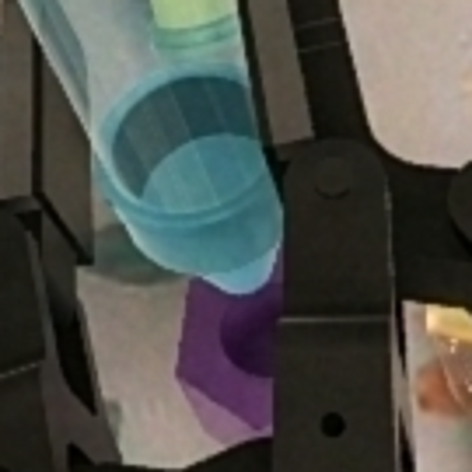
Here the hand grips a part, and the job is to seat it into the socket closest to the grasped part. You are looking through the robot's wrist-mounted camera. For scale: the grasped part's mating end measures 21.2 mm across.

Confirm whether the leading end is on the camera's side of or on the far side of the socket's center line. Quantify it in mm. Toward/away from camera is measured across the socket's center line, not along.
4.4 mm to the camera's side
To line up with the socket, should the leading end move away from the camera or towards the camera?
away
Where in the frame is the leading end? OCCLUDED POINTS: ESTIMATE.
(243, 269)
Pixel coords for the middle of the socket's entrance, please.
(270, 328)
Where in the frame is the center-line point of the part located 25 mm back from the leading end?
(214, 196)
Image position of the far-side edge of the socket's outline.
(254, 285)
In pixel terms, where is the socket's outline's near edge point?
(287, 374)
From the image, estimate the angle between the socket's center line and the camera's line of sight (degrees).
29
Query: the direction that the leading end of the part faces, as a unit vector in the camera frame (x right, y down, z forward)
[0.26, 0.65, 0.71]
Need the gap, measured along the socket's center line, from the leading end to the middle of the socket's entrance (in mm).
32.0
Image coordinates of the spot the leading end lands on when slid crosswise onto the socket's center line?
(241, 248)
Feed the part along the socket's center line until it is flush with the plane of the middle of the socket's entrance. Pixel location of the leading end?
(272, 347)
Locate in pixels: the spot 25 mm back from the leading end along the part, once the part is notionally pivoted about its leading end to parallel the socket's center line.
(215, 195)
